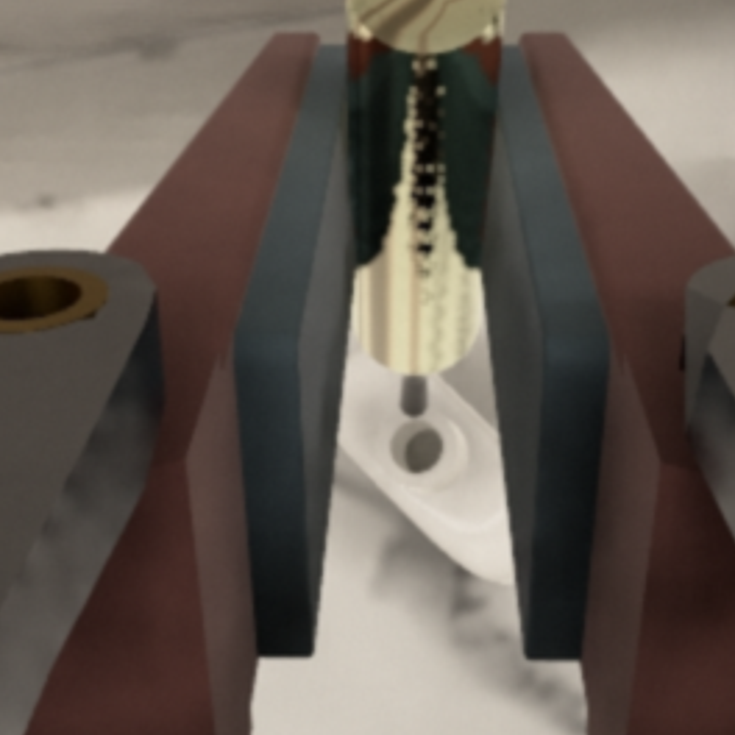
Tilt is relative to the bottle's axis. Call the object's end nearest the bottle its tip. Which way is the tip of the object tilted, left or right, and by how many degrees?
Left, 11 degrees
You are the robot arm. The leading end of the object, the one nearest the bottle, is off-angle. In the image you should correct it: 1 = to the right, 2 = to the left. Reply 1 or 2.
1
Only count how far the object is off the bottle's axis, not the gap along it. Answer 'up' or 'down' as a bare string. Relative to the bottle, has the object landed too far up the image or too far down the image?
up
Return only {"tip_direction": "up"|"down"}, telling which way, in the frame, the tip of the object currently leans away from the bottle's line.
{"tip_direction": "down"}
